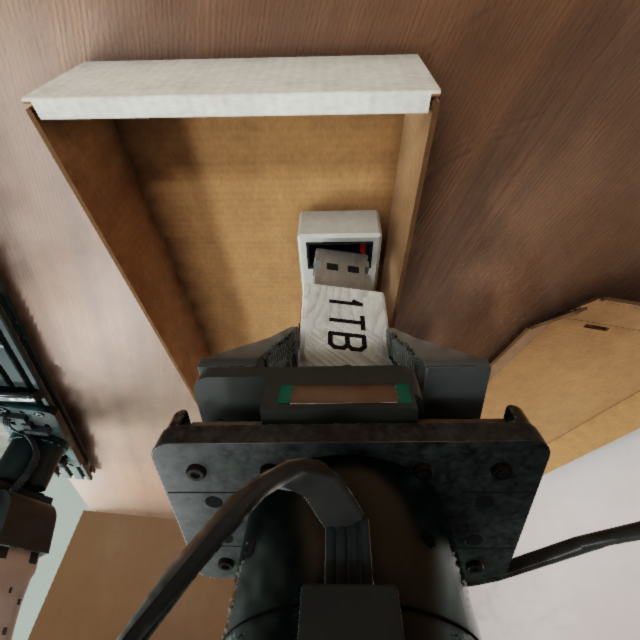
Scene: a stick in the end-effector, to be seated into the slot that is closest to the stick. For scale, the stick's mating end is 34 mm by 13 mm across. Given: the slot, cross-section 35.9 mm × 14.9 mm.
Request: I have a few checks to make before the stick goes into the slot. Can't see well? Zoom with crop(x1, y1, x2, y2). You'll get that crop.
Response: crop(250, 210, 410, 370)
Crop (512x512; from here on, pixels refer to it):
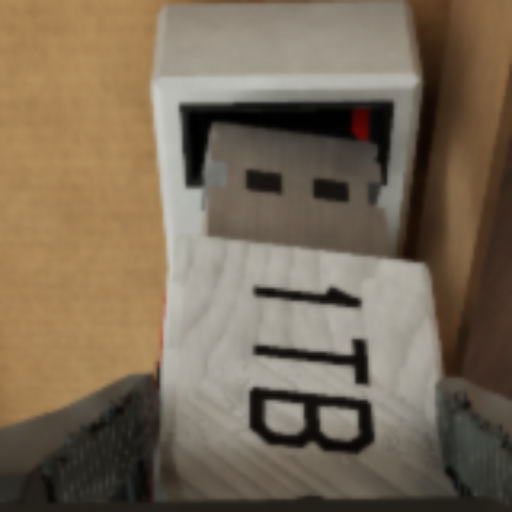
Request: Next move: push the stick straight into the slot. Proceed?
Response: No. Roll the stick 10 degrees counterclockwise, as seen from its tail end. Then push it straight in.
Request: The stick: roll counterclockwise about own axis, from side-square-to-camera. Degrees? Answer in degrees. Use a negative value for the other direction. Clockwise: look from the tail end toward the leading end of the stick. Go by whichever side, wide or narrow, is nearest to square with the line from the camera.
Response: -12
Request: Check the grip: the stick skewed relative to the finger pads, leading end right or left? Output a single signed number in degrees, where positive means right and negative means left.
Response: 0
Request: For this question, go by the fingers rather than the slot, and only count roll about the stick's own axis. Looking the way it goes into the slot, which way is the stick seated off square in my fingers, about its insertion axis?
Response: Clockwise
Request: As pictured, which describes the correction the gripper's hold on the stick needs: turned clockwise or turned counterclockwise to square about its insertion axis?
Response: It needs to be turned counterclockwise.
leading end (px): [289, 152]
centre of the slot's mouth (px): [286, 145]
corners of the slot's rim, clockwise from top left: [189, 111], [384, 108], [378, 178], [194, 180]
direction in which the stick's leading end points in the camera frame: [0.02, -0.75, 0.66]
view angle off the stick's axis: 39 degrees
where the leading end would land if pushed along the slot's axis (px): [289, 145]
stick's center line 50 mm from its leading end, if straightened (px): [293, 332]
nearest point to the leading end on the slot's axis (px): [286, 152]
